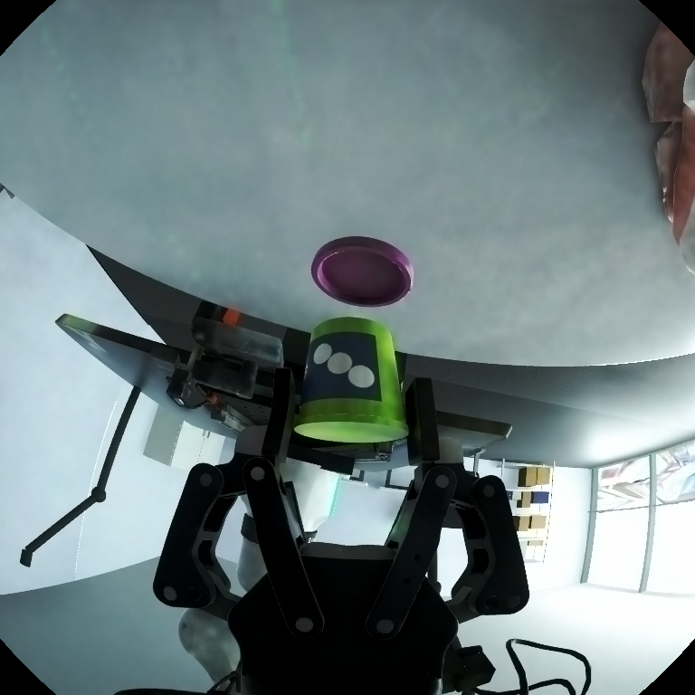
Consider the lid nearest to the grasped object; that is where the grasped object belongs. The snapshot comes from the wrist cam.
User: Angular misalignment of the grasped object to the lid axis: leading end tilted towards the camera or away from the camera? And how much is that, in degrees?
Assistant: Away, 1 degree
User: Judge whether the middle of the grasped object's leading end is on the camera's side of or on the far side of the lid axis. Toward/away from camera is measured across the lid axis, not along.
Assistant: Far side
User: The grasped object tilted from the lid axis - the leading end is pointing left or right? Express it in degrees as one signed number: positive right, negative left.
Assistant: -8
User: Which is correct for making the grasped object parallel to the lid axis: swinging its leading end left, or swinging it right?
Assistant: Right
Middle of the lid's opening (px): (360,280)
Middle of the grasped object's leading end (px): (351,336)
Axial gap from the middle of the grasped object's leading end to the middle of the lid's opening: 0.0264 m
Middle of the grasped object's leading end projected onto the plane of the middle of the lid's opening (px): (360,292)
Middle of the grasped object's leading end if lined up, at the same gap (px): (351,325)
